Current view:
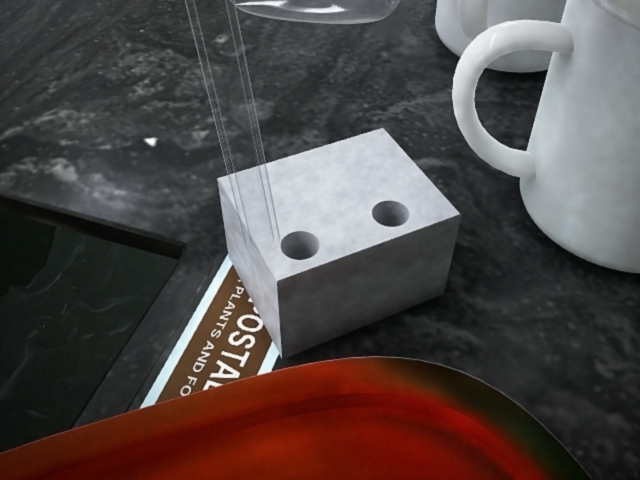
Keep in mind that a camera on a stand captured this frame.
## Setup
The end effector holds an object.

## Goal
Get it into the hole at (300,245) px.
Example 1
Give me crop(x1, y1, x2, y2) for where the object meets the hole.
crop(150, 100, 360, 310)
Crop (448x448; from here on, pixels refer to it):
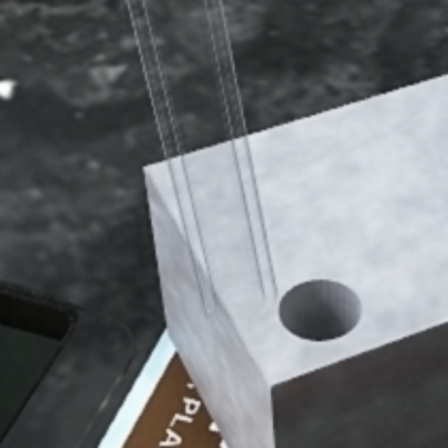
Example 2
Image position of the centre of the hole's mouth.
(320, 309)
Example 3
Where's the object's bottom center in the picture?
(240, 302)
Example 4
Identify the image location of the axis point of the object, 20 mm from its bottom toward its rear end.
(215, 186)
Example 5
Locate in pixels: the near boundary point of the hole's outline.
(322, 341)
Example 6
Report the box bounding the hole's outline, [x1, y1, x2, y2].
[278, 279, 361, 341]
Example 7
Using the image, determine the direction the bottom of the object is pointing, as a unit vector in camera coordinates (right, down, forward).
[0.09, 0.70, 0.71]
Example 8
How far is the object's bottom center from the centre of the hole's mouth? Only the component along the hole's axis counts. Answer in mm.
4.3 mm
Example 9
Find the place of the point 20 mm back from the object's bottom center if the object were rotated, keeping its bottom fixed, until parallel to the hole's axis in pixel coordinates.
(230, 188)
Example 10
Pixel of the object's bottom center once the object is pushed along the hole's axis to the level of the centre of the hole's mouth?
(242, 323)
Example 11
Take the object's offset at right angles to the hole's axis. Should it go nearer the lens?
No
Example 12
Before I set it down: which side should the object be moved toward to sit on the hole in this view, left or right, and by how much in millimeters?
Right, 10.4 millimeters
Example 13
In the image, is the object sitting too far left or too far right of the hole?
Left
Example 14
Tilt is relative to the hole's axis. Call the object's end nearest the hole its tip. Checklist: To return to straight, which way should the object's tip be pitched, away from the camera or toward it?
The tip should be pitched 2° away from the camera.
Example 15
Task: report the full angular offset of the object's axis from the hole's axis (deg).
6
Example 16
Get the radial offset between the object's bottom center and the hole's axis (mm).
10.6
